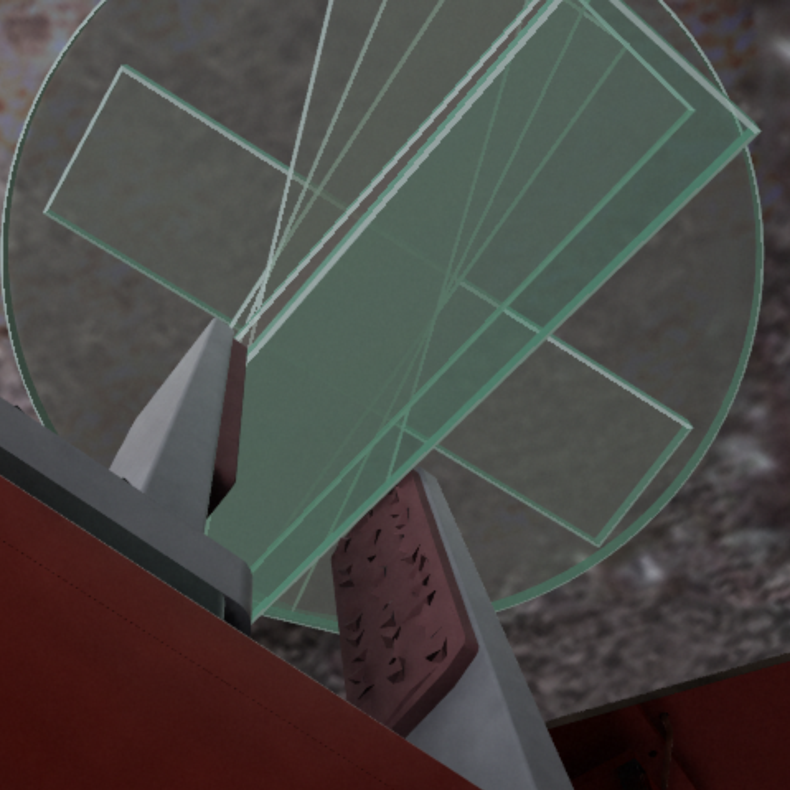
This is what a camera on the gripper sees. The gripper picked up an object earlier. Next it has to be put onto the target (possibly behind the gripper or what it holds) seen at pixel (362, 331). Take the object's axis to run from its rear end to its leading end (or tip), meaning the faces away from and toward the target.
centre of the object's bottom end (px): [361, 371]
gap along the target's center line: 21 mm
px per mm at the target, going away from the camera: 5.9
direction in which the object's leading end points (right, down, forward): [0.10, -0.50, 0.86]

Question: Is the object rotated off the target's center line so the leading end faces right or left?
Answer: right

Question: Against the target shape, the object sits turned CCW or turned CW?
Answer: CCW
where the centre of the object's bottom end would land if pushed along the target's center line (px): [364, 333]

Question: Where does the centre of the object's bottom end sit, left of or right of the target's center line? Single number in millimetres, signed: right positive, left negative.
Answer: 0

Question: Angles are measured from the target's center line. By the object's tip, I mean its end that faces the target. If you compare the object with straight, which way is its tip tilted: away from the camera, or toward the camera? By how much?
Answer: Toward the camera, 11 degrees
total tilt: 12 deg
